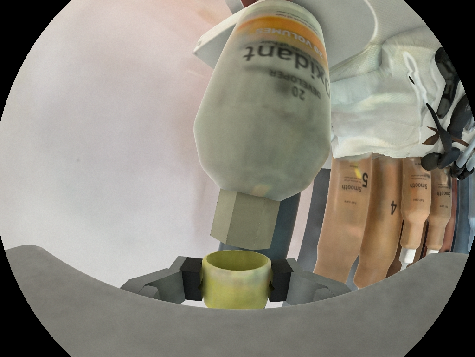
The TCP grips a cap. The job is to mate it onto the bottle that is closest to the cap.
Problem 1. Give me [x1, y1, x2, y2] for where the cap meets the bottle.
[180, 210, 300, 330]
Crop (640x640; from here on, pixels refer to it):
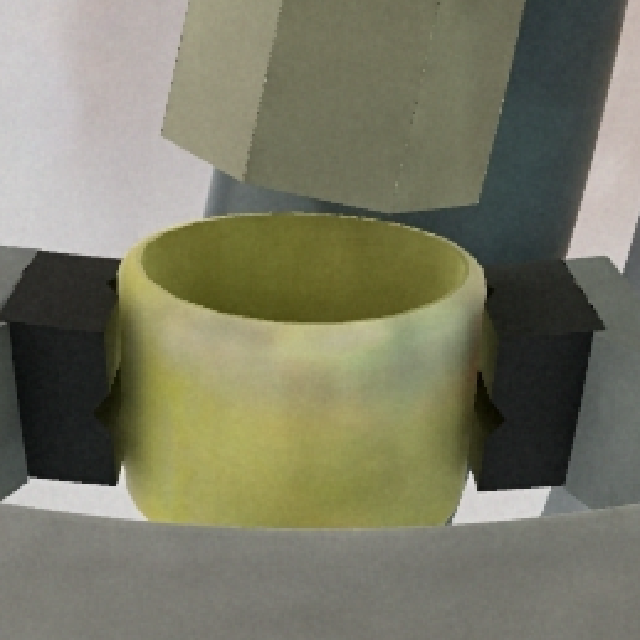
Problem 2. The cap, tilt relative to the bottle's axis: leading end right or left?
Left
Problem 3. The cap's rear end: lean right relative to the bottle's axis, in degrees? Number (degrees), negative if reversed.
10
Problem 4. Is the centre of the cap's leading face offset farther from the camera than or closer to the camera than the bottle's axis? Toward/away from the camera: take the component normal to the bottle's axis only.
Farther
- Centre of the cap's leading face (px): [302, 259]
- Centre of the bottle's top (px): [321, 158]
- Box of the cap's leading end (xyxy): [117, 208, 486, 333]
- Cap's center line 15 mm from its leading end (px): [297, 398]
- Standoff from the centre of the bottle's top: 11 mm
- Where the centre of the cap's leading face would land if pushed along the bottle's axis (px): [328, 150]
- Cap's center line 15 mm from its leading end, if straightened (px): [269, 394]
